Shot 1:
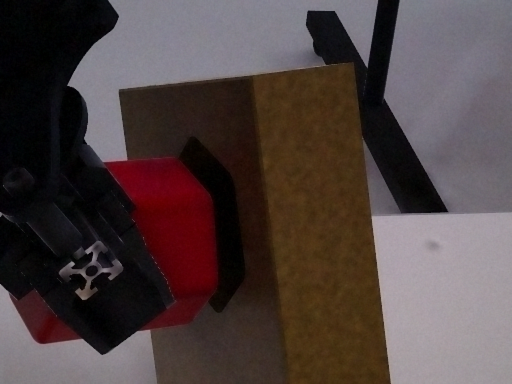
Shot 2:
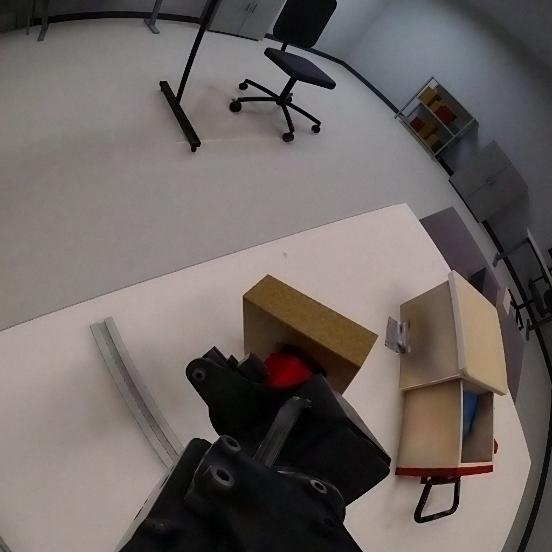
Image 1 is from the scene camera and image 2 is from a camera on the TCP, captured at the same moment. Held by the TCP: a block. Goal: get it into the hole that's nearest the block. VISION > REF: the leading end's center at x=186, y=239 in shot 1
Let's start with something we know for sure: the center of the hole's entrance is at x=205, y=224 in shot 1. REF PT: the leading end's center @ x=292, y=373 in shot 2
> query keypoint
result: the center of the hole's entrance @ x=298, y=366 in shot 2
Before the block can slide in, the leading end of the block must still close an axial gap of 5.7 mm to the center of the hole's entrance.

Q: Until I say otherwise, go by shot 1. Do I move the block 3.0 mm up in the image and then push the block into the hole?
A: Not yet. Tilt the block's rear end 4.1 deg down in the image and 2.2 deg away from the camera, pivoting on its leading end. Then make that move, and guide it straight in.
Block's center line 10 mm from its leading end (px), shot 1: x=150, y=243
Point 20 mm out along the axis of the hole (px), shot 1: x=133, y=237
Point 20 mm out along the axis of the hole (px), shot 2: x=281, y=387
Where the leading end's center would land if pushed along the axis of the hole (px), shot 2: x=297, y=368
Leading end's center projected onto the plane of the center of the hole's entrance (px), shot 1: x=205, y=236
